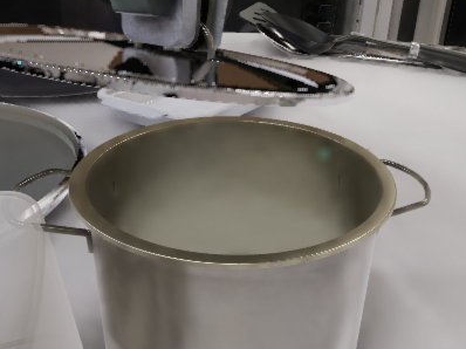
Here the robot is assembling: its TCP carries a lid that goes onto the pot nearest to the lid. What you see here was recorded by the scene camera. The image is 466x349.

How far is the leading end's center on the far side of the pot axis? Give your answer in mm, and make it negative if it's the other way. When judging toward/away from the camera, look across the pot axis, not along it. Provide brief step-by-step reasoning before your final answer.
Leading end at (171, 65), pot at (240, 167)
Gap along the axis ≈ 32.5 mm
Pushed straight on, it lands at (175, 172)
Its miss has a component of 4.6 px closer to the camera
Scale that way ≈ 1.42 px/mm
Offset = 4.6 / 1.42 = 3.2 mm
Answer: -3.2
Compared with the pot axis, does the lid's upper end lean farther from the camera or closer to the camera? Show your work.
If it were straight, the lid would be seen about 76° from end-on
It's seen about 83° from end-on
Its upper end leans 83 - 76 = 7° farther from the camera, so its leading end points closer to the camera
Answer: Farther
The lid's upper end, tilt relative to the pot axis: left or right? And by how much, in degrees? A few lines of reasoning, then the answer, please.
Leading end at (171, 65)
10 mm back along its center line: (174, 27)
If it were straight, that would be at (169, 27)
The difference has a component of 4.5 px right
At about 3.92 px/mm, that's 4.5 / 3.92 = 1.1 mm
Its upper end leans asin(1.1 / 10) = 6° that way, so its leading end points left
Answer: 6° right
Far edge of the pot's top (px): (232, 115)
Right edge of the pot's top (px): (388, 166)
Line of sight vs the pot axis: 64°
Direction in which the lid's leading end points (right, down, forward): [-0.17, 0.95, 0.28]
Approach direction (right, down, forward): [-0.08, 0.91, 0.42]
